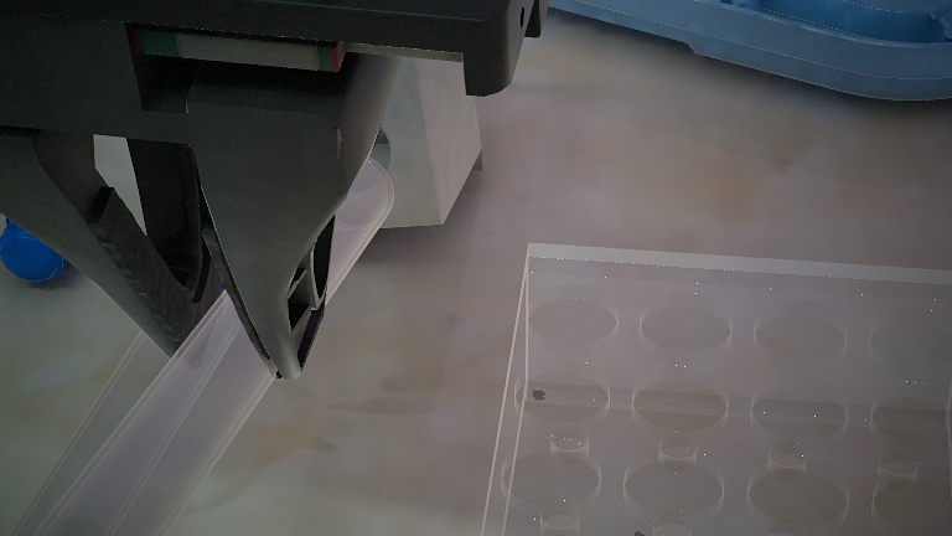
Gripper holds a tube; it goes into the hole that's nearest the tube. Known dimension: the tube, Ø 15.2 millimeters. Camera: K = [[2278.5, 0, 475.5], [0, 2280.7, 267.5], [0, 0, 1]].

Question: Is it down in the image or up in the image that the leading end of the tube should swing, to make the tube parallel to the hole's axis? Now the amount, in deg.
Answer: 3.1° up
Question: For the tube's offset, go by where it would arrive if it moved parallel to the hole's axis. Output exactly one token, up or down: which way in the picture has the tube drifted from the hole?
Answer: down
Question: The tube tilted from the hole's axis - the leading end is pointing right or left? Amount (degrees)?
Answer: 0.4° right
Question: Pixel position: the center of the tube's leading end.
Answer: (354, 191)
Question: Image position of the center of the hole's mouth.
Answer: (346, 150)
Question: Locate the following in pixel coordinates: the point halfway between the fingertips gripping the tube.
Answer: (249, 341)
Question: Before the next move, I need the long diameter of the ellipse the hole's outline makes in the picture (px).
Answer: 90
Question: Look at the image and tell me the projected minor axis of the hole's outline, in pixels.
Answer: 81
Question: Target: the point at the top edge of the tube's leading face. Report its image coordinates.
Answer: (353, 152)
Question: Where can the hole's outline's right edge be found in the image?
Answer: (390, 154)
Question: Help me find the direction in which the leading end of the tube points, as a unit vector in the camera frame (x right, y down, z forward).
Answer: [0.19, -0.36, 0.91]
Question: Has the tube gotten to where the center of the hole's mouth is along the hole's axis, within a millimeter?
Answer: No
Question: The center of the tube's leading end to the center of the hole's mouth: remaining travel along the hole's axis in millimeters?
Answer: 7.9 mm
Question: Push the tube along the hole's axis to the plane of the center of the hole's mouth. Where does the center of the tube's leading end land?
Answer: (364, 175)
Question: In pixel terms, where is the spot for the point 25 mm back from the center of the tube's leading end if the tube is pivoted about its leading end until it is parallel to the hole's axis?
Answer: (321, 245)
